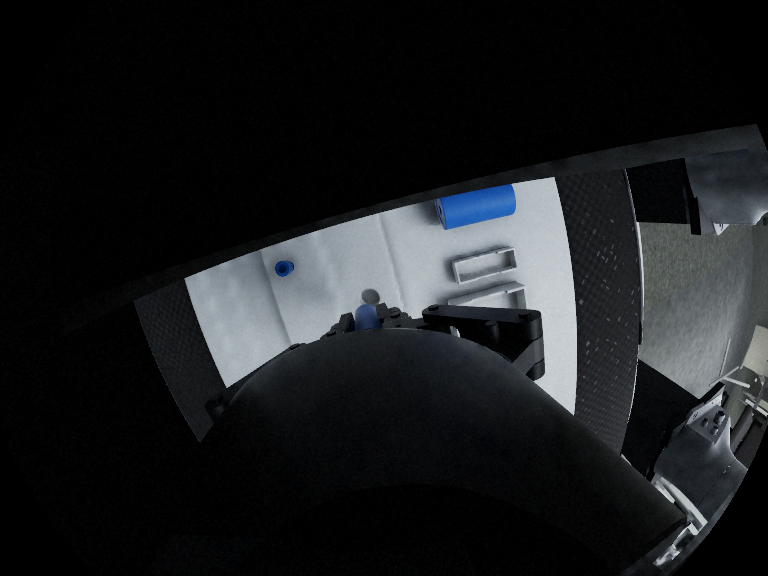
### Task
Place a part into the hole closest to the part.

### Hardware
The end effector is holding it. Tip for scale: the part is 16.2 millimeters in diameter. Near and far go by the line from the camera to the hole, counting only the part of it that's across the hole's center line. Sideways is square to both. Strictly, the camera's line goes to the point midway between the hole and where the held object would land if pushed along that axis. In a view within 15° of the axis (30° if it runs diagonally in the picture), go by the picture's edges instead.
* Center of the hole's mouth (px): (369, 298)
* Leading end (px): (366, 315)
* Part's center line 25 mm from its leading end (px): (368, 327)
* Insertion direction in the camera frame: [0.05, -0.20, 0.98]
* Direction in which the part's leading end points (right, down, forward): [-0.11, -0.21, 0.97]
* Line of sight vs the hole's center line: 15°
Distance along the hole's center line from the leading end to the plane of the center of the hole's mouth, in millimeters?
Can't tell exactly when looking along the axis: probably 28 to 52 mm. A side view would help.
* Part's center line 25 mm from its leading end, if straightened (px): (361, 326)
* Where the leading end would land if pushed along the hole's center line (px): (370, 303)
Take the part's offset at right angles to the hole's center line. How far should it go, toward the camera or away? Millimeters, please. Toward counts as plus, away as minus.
+3 mm
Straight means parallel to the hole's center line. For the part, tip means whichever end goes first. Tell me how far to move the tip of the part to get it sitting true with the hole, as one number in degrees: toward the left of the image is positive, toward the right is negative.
-9°
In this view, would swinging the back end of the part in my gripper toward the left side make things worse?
No
